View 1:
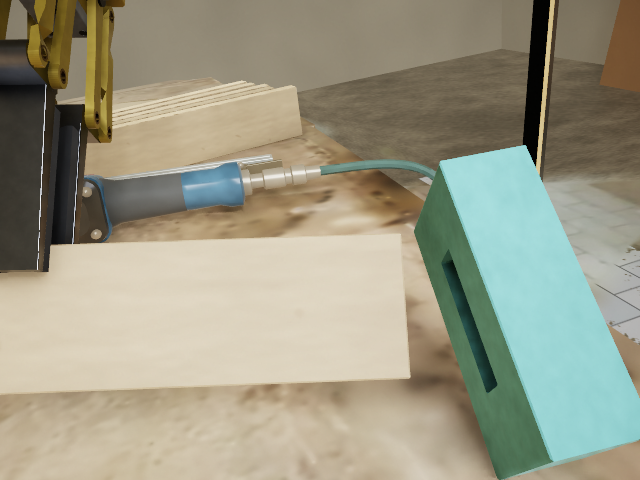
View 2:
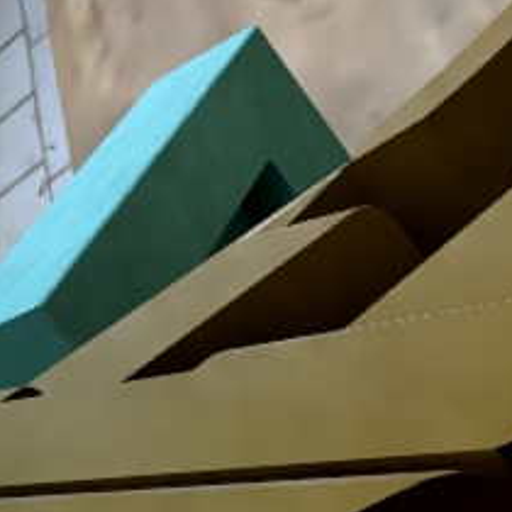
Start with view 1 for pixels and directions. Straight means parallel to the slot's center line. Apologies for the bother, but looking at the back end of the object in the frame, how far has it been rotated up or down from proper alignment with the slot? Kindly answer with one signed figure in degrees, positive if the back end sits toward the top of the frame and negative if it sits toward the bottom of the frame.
+10°
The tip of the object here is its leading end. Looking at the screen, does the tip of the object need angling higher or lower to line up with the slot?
Higher
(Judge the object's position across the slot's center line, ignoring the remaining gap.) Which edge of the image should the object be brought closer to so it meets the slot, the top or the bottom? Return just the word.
bottom
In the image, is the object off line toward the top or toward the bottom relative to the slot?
Toward the top
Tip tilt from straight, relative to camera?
5° toward the camera.
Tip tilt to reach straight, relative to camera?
5° away from the camera.
